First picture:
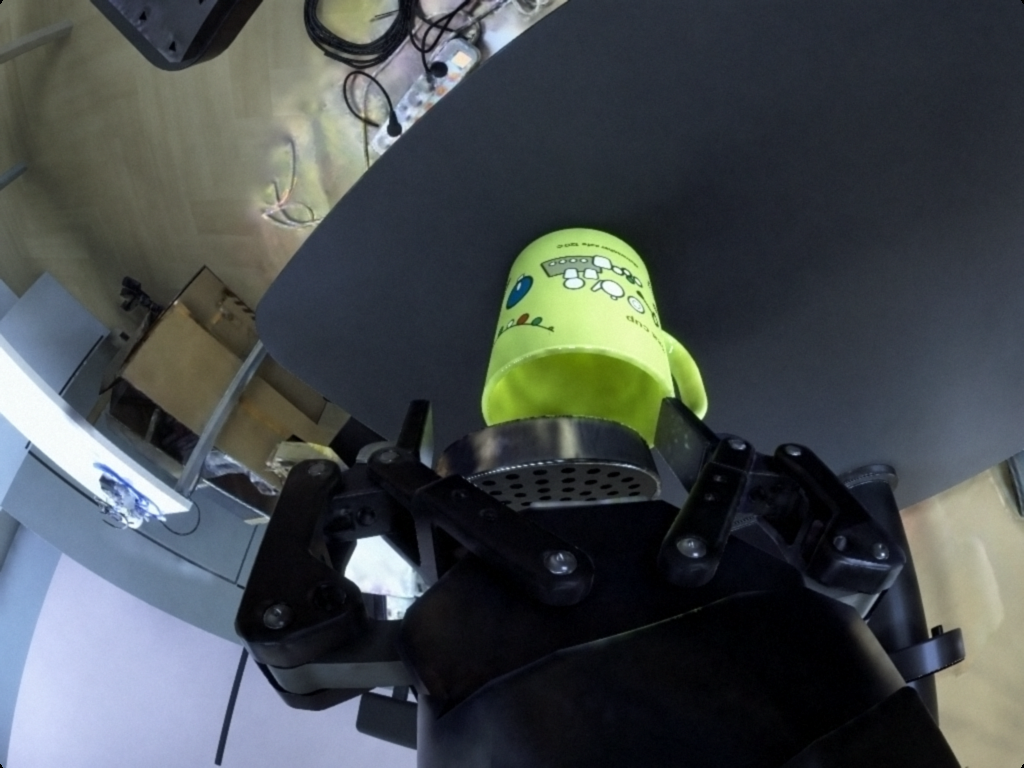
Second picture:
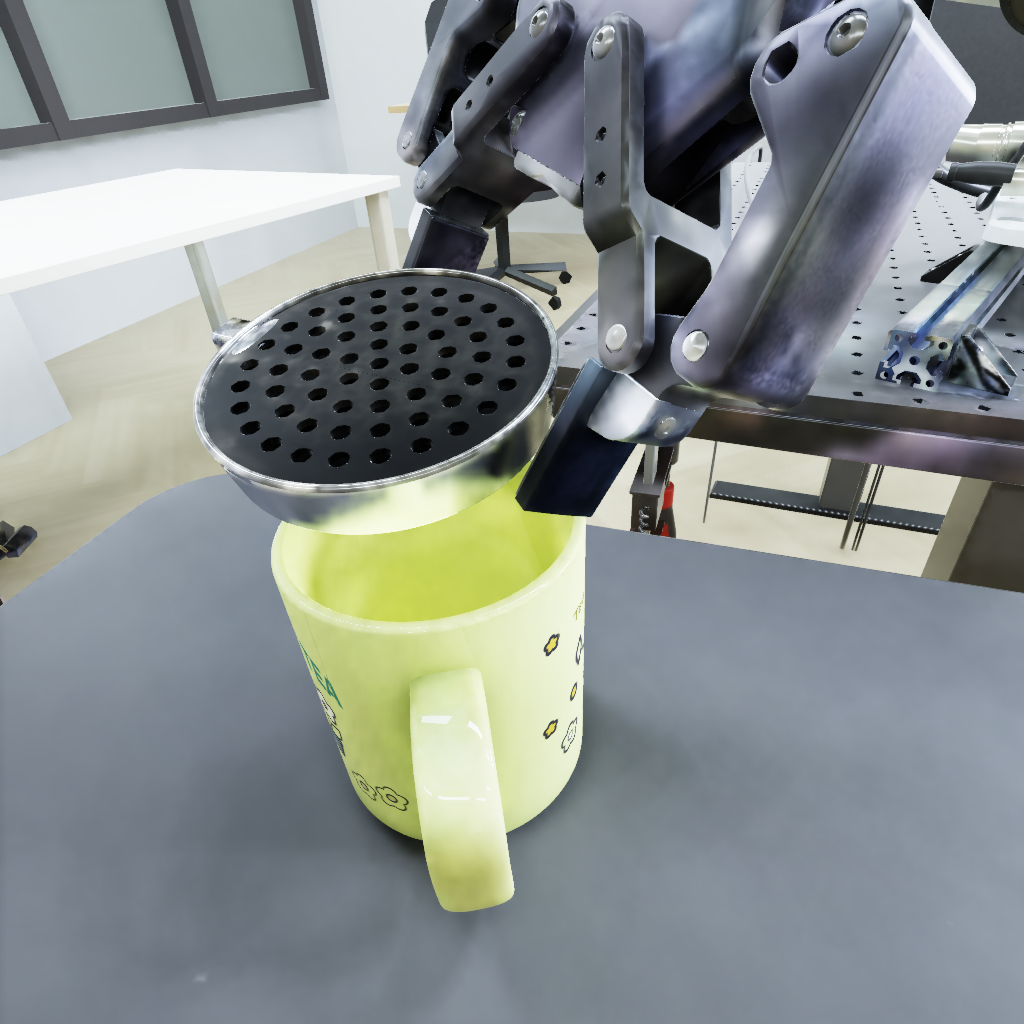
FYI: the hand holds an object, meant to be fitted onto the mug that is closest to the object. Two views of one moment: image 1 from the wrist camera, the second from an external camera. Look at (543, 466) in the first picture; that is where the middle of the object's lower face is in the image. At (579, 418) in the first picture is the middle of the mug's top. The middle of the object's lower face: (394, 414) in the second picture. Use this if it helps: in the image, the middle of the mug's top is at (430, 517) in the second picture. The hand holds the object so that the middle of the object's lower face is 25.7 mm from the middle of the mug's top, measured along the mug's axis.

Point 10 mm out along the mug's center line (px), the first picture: (579, 437)
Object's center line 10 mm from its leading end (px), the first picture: (545, 489)
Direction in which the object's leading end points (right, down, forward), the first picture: [-0.06, -0.83, 0.56]
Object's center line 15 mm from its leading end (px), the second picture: (381, 368)
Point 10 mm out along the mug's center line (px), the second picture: (425, 486)
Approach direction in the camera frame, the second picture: [0.06, 0.81, 0.58]
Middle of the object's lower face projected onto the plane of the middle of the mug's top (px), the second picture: (408, 493)
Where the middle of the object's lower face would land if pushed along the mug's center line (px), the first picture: (546, 416)
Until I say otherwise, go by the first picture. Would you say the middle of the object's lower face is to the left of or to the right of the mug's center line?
Left
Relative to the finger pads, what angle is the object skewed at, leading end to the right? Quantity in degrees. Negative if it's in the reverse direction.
0
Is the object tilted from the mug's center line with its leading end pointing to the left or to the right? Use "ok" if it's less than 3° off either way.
Left
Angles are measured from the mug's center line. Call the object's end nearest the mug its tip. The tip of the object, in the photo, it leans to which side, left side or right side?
left
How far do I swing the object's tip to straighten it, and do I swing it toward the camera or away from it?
8°, away from the camera
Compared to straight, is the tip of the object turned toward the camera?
Yes
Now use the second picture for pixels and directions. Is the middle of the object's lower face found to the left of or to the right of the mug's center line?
Left
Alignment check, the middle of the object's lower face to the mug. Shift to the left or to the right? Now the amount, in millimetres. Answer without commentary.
Right, 5 mm
